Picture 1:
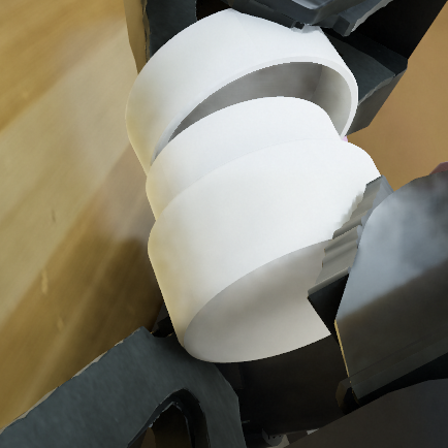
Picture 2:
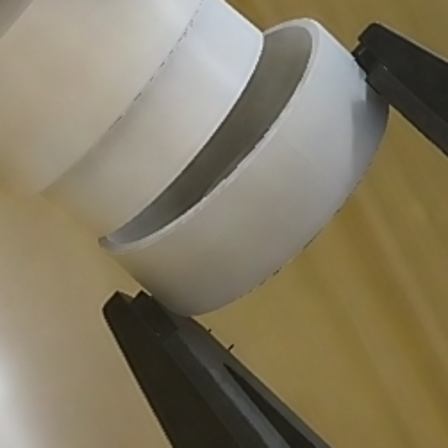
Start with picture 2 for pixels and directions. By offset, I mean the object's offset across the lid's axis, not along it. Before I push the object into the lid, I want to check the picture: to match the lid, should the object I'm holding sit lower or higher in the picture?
higher

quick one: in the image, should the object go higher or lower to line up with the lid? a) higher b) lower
a

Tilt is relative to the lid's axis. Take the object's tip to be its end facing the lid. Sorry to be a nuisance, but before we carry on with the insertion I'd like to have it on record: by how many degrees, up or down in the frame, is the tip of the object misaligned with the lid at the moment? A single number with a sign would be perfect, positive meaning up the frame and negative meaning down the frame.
+3°

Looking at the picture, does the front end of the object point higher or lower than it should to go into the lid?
higher

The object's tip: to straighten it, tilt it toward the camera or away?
Away, by 4°.

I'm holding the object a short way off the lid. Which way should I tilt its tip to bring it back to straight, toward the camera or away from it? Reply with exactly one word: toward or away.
away

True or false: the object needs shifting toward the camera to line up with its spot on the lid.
True
